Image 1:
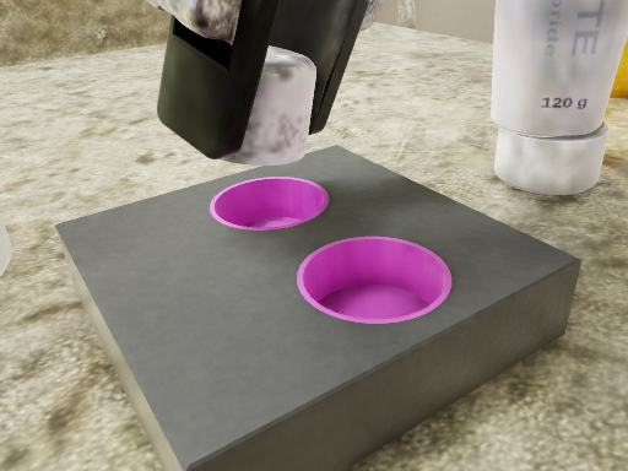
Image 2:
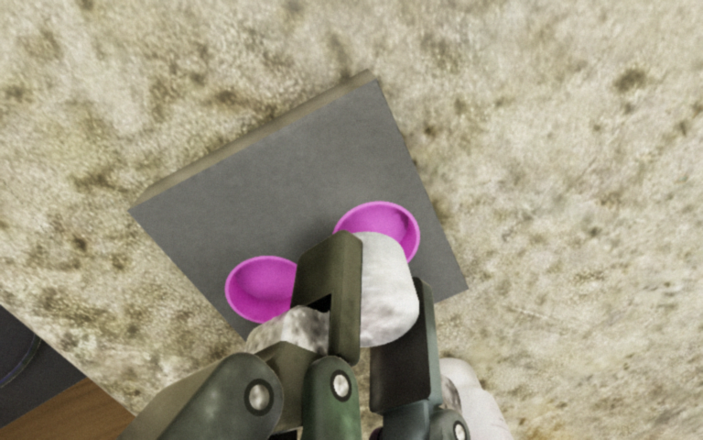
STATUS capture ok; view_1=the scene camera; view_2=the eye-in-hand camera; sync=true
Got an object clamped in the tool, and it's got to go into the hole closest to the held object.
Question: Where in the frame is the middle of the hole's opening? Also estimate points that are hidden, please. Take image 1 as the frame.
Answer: (269, 201)

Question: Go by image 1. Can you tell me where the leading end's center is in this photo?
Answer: (248, 144)

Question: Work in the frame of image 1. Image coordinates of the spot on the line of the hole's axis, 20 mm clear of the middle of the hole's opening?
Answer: (262, 132)

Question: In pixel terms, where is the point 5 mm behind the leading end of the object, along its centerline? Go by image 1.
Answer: (250, 124)

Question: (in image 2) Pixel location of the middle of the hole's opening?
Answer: (375, 241)

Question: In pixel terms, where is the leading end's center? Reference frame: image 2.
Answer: (361, 265)

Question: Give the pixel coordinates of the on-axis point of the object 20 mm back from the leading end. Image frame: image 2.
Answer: (370, 315)

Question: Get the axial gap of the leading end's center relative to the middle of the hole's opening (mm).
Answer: 20.0 mm

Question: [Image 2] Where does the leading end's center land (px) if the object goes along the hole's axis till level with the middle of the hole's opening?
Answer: (355, 233)

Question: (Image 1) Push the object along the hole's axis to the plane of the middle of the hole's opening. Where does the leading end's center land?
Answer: (256, 215)

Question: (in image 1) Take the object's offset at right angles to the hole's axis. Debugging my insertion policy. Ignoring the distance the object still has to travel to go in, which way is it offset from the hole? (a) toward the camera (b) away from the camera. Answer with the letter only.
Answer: a

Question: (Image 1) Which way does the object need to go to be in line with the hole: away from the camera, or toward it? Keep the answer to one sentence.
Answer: It needs to go away from the camera.

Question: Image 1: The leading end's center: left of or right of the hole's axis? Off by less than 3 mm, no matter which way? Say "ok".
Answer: Left

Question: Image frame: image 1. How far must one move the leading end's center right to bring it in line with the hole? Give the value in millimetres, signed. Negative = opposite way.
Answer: 3.9

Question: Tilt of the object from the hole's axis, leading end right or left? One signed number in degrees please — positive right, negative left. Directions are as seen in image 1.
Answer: -11

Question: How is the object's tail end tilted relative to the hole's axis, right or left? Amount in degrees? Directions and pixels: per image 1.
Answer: Right, 11 deg

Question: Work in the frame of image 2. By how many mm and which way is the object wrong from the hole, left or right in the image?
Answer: 6.8 mm left

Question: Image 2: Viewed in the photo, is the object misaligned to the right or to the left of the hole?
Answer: Left
